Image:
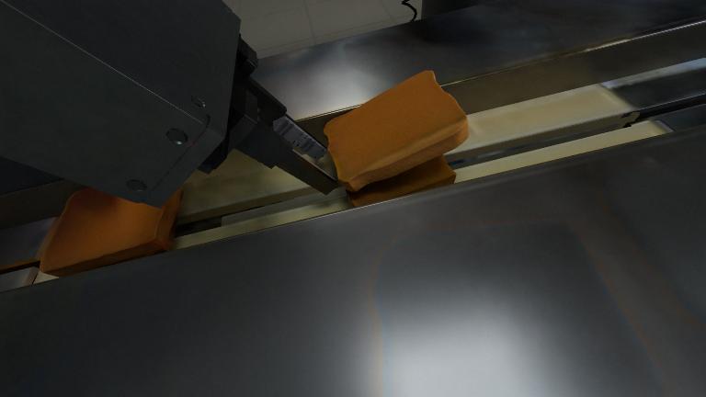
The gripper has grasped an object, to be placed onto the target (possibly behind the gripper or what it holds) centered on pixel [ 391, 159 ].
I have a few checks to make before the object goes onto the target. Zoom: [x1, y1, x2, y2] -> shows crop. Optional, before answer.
[300, 20, 540, 260]
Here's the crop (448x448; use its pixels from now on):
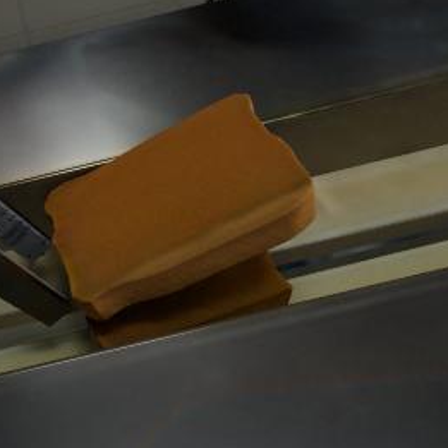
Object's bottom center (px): (169, 219)
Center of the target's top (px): (170, 260)
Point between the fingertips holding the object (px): (48, 278)
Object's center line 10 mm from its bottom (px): (161, 200)
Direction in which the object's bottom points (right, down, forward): [0.43, 0.54, 0.73]
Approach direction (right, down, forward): [0.13, 0.55, 0.83]
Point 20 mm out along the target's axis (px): (170, 225)
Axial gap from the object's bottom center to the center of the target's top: 20 mm
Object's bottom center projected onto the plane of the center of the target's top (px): (170, 253)
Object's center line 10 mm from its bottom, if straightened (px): (169, 199)
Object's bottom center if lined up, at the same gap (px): (170, 225)

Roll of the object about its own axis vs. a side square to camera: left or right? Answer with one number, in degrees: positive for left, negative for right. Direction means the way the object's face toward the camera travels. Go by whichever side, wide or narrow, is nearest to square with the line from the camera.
+1

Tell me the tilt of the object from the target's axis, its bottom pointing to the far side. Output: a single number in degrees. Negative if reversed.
-1

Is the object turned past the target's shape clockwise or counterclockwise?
clockwise

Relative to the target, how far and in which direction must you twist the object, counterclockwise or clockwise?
Twist it 5° counterclockwise.

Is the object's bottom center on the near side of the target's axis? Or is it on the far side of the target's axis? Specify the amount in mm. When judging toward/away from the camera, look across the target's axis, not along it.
4 mm to the far side

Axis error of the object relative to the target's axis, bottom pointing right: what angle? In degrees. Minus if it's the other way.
+18
